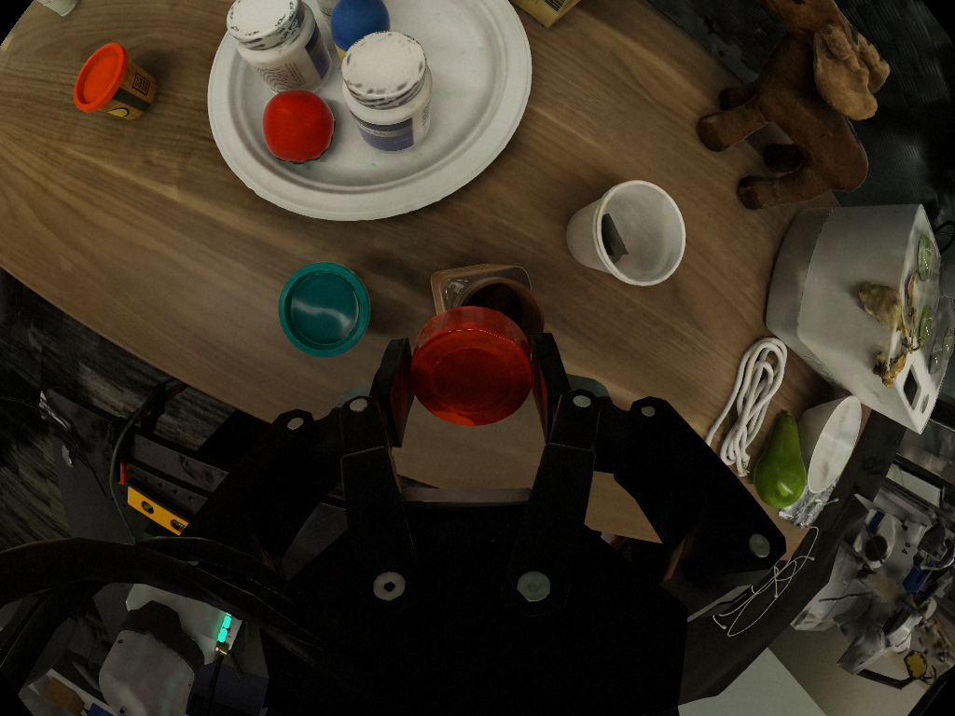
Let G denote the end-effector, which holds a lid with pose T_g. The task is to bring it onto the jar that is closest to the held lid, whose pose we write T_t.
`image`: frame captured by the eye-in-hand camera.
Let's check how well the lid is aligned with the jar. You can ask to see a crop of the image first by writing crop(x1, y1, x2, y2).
crop(320, 220, 580, 480)
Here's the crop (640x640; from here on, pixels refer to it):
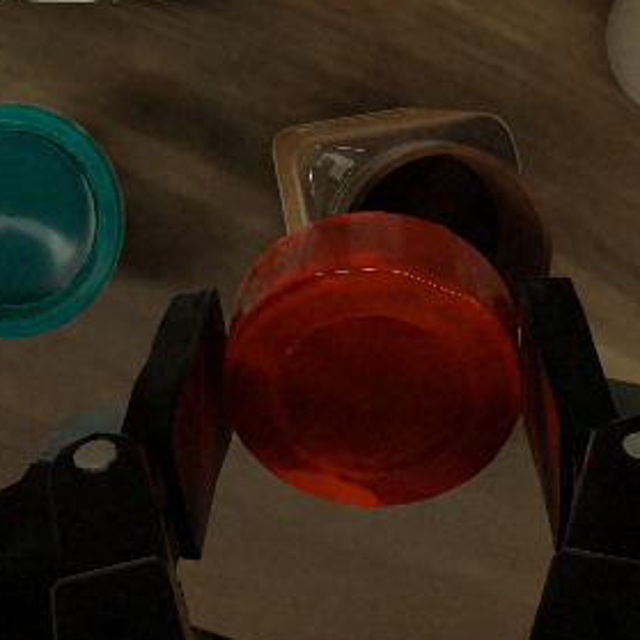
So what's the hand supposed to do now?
Tilt the lid's rear end 10° to the right and 18° toward the top of the picture, pivoting on its leading end. Shift the lid 14.8 mm to the right and 10.7 mm toward the top of the picture. Then slide it straight on.
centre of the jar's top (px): x=448, y=254
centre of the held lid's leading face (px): x=374, y=339
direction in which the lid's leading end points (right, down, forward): [0.01, -0.54, 0.84]
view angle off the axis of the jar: 16°
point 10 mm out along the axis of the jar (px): x=463, y=264
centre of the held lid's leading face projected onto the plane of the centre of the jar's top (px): x=361, y=319
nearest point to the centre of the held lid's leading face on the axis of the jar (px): x=468, y=268
